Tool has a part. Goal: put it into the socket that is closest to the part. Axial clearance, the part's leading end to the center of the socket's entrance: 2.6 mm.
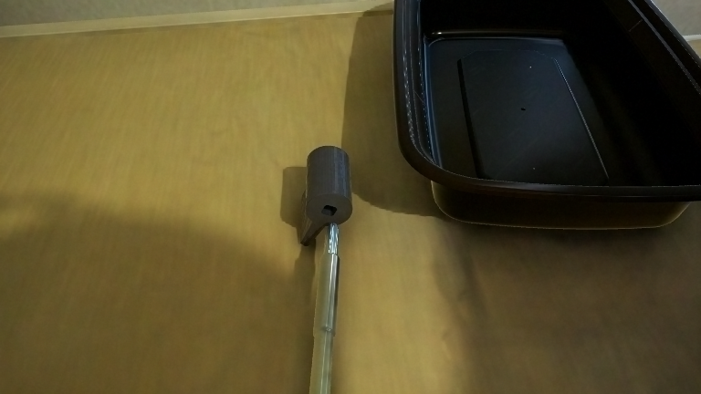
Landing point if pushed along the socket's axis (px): (332, 217)
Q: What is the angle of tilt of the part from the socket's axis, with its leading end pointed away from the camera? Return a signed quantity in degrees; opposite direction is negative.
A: 5
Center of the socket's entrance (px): (329, 210)
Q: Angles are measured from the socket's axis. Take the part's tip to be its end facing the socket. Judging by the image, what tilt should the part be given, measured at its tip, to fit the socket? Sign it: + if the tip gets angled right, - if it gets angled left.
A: -4°
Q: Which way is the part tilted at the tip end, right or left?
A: Right
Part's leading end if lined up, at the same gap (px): (329, 215)
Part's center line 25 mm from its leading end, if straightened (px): (334, 269)
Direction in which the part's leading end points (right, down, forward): [0.03, -0.63, 0.77]
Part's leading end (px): (332, 222)
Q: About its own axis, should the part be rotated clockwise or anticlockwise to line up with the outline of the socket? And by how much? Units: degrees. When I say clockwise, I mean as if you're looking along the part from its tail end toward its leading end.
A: Unclear from this view: probably between 10° clockwise and 19° anticlockwise. A closer look or another angle would help.
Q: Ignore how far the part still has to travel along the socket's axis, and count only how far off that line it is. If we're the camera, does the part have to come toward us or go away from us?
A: toward us
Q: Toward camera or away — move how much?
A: 5 mm toward the camera.
